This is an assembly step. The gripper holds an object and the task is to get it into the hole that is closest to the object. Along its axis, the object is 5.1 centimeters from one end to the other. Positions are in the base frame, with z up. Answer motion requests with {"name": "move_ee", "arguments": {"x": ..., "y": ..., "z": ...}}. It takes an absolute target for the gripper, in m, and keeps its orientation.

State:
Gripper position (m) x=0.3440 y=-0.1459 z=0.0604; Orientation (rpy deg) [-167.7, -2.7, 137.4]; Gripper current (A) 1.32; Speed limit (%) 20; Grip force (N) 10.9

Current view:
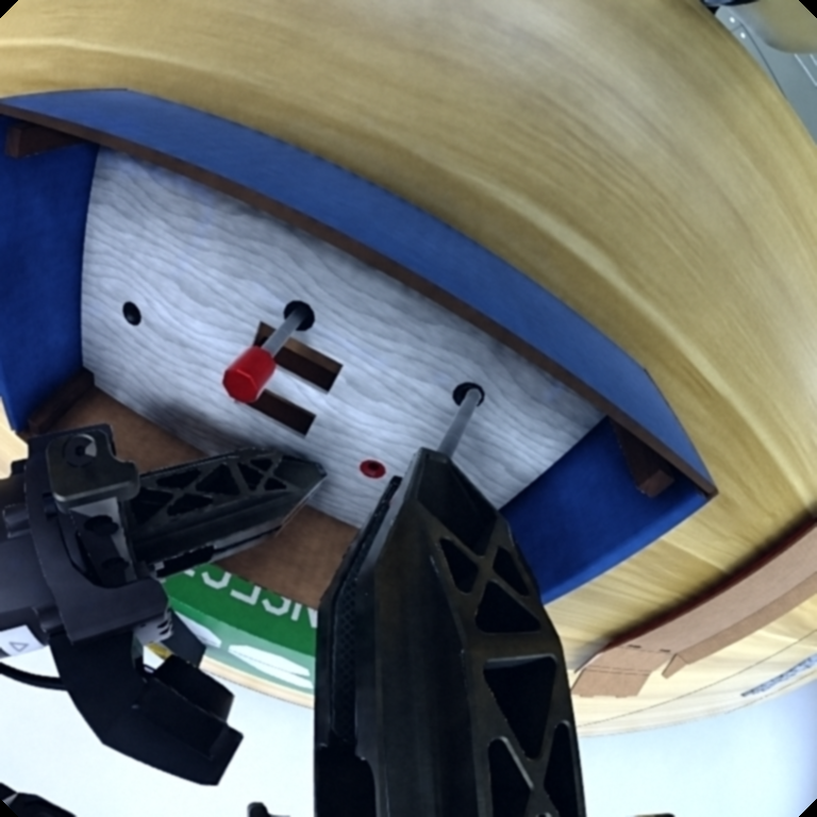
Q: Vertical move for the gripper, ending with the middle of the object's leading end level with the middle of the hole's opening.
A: {"name": "move_ee", "arguments": {"x": 0.3440, "y": -0.1459, "z": 0.0539}}
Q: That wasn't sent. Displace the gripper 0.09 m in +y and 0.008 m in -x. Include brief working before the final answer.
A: Now at x=0.3440 y=-0.1459 z=0.0604
Move by x=-0.0080 y=0.0900 z=0.0000
x: 0.3440 - 0.0080 = 0.3360
y: -0.1459 + 0.0900 = -0.0559
z: 0.0604 + 0.0000 = 0.0604
Final answer: {"name": "move_ee", "arguments": {"x": 0.3360, "y": -0.0559, "z": 0.0604}}
